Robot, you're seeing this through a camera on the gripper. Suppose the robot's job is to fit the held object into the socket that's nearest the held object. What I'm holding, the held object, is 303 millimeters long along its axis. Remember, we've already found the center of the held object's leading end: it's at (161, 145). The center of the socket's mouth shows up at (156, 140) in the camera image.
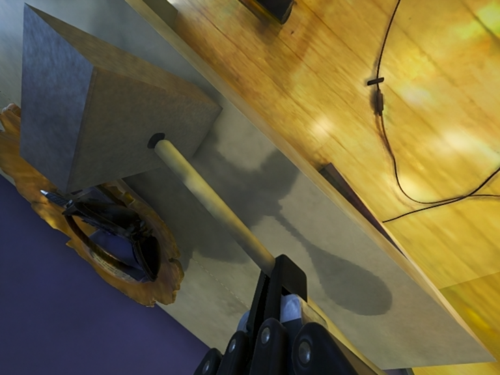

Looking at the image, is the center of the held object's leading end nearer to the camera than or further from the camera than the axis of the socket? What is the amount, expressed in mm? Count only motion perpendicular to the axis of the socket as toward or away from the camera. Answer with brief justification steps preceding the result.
Leading end at (161, 145), socket at (156, 140)
Gap along the axis ≈ 5.4 mm
Pushed straight in, it lands at (154, 139)
Its miss has a component of 2.1 px nearer to the camera
Scale that way ≈ 0.89 px/mm
Offset = 2.1 / 0.89 = 2.4 mm
Answer: nearer, 2.4 mm

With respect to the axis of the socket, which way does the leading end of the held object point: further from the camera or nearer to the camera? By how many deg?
further, 6 degrees

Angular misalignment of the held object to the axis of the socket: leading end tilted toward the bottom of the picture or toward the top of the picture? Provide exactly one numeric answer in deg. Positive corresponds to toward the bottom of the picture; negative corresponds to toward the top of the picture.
-5
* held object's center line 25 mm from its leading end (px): (185, 172)
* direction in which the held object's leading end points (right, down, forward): [-0.68, -0.73, 0.06]
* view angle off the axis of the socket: 61 degrees
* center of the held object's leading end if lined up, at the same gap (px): (162, 146)
